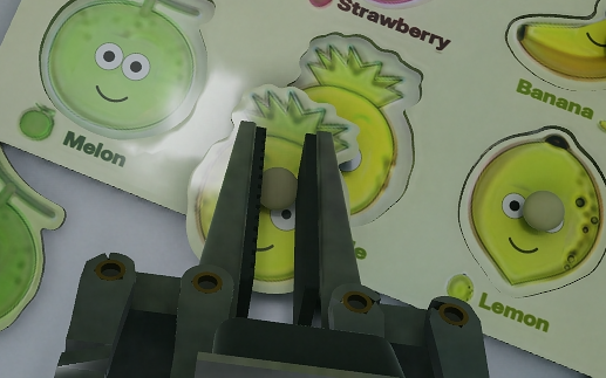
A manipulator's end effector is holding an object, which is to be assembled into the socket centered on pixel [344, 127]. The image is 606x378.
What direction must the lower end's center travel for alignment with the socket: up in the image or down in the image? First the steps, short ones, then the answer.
Lower end at [274, 187], socket at [344, 127]
Gap along the axis ≈ 10.9 mm
Pushed straight in, it lands at [271, 190]
Its miss has a component of 63.0 px down in the image
Scale that way ≈ 3.06 px/mm
Offset = 63.0 / 3.06 = 20.6 mm
Final answer: up
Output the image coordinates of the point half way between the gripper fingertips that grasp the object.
[281, 162]
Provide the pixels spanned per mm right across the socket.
3.0
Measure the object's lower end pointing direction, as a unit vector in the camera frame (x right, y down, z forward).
[-0.04, 0.16, 0.99]
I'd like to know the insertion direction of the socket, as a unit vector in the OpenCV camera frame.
[-0.04, 0.15, 0.99]
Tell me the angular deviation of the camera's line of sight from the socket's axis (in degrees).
14
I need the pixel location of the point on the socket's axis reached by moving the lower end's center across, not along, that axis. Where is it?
[350, 121]
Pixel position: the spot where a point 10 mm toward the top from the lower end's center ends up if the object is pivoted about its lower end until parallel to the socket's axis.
[276, 184]
